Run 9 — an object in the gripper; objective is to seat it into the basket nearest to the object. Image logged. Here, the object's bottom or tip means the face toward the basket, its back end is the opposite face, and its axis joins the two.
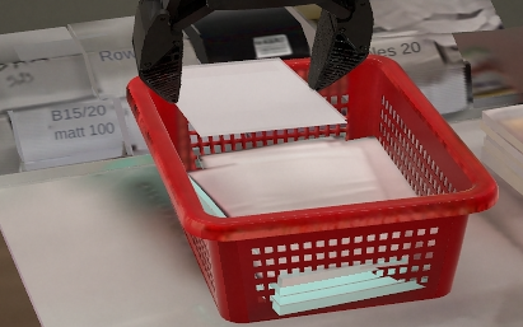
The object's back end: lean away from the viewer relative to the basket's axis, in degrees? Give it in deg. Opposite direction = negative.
8
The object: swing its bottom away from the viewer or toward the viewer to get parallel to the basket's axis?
away
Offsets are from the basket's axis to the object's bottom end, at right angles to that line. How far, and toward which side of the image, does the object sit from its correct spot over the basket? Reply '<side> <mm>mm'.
left 36.5mm
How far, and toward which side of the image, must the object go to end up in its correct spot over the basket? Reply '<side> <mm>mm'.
right 36.5mm
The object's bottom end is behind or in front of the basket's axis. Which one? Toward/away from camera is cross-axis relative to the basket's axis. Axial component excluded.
behind
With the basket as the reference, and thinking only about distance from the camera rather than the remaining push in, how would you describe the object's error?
Further from the camera than the target
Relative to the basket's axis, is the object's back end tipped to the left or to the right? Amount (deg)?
1 degree left
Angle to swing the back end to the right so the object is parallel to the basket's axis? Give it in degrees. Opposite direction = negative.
1
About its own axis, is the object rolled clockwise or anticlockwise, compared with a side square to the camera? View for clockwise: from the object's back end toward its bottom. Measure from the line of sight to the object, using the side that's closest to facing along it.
anticlockwise
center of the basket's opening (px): (301, 131)
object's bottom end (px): (243, 95)
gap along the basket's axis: 18.8 mm
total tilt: 8 degrees
